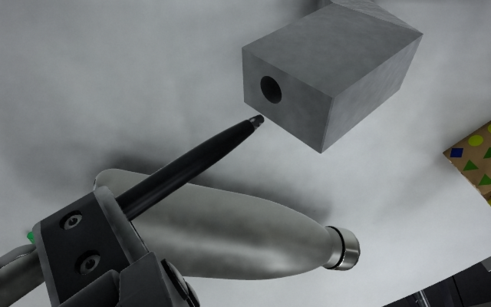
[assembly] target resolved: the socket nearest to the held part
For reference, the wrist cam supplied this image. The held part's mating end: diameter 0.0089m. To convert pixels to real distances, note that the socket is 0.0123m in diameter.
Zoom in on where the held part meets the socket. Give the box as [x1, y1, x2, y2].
[180, 30, 320, 170]
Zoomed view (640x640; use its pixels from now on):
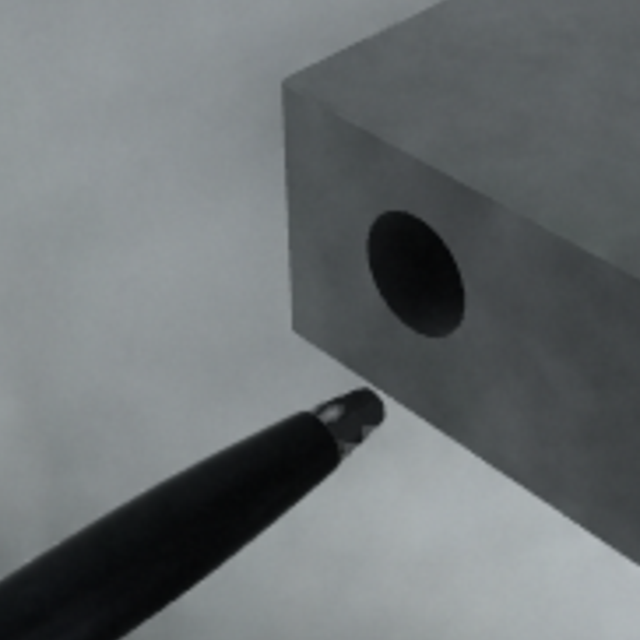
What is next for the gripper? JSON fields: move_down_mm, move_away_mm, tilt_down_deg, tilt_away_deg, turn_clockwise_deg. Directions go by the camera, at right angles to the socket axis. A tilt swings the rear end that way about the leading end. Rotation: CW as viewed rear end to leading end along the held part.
{"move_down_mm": -7.6, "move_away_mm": 0.6, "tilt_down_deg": 0, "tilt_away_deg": -1, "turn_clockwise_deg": 0}
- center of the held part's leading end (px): [374, 402]
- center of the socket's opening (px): [414, 275]
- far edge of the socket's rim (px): [382, 298]
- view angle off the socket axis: 54 degrees
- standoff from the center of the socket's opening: 11 mm
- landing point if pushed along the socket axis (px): [461, 346]
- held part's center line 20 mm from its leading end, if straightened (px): [195, 519]
